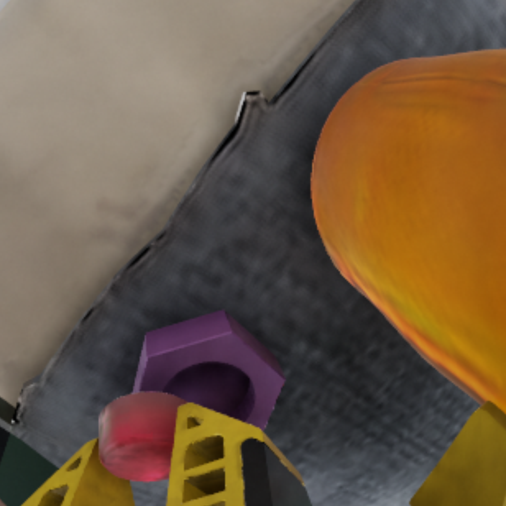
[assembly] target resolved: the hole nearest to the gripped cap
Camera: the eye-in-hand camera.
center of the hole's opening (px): (208, 402)
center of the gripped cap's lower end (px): (147, 417)
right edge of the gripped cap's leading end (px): (196, 412)
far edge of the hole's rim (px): (210, 438)
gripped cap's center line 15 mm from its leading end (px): (149, 457)
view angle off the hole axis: 38°
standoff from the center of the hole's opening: 7.8 mm
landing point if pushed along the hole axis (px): (147, 403)
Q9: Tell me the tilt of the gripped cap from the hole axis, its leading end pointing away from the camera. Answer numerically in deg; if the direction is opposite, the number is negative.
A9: -20
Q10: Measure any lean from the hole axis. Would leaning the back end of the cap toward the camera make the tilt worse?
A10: No
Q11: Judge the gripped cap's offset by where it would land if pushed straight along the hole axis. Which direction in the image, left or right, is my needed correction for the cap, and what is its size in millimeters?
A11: Right, 21.2 mm
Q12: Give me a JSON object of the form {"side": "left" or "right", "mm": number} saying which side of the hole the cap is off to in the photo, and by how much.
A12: {"side": "left", "mm": 21.2}
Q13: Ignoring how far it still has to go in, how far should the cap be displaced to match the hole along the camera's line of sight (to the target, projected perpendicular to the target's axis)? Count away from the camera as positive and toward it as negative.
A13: +3.0 mm
